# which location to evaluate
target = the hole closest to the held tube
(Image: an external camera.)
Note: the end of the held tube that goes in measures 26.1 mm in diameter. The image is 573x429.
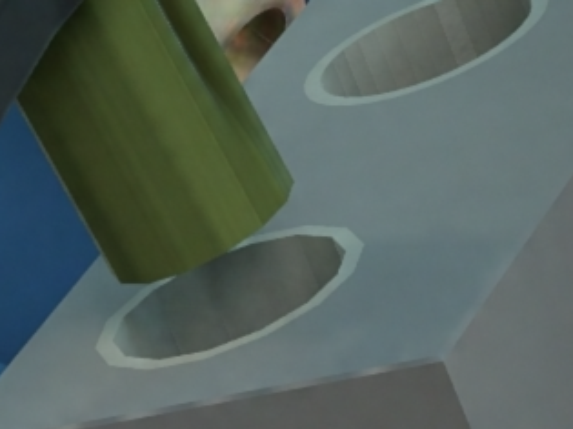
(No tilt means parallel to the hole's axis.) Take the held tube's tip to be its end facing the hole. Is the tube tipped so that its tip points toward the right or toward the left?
Its tip points toward the right.
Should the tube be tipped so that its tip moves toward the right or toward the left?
Its tip should move toward the left.
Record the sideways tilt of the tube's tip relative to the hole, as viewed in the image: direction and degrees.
Right, 5.8°
